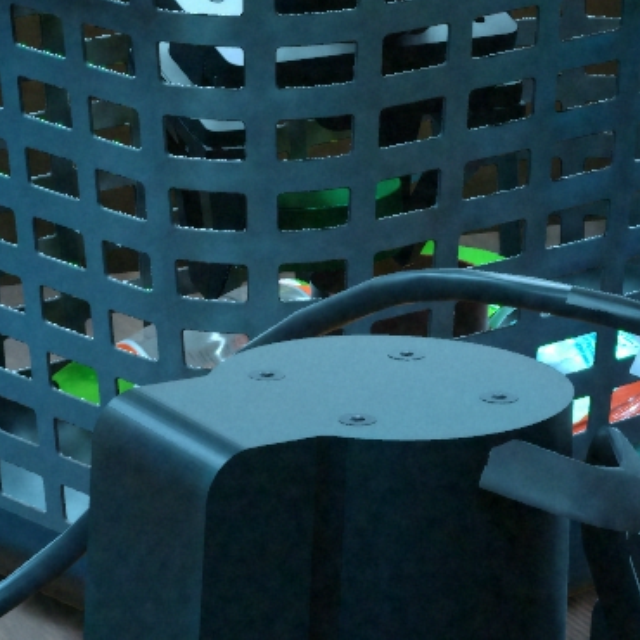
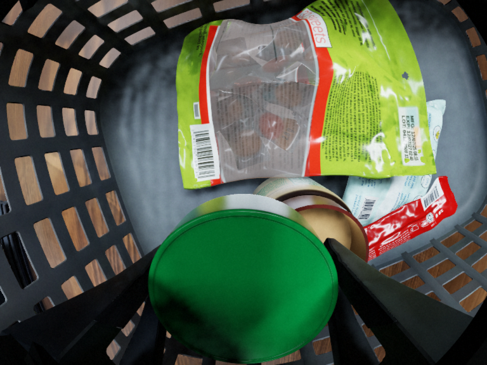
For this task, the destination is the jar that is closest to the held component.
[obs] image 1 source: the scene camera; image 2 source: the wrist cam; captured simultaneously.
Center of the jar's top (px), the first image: [399, 277]
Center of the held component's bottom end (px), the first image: [303, 246]
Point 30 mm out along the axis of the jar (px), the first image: [398, 189]
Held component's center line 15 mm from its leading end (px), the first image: [302, 201]
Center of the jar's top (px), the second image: [313, 264]
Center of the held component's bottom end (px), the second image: [243, 273]
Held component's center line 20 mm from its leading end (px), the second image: [242, 302]
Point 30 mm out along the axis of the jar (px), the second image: [332, 301]
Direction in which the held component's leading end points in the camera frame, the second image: [0.03, -0.14, 0.99]
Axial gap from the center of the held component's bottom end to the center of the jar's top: 13.6 mm
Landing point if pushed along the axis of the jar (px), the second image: [244, 258]
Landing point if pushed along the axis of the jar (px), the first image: [303, 285]
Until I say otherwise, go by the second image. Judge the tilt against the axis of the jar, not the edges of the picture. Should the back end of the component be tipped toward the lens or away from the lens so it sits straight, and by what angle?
Away from the lens, 2°
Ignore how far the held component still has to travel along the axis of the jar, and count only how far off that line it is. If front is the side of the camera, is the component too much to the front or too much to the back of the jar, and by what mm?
Too much to the front, 12.5 mm.
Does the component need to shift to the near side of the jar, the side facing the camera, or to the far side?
far
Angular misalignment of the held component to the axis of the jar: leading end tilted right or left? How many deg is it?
0°
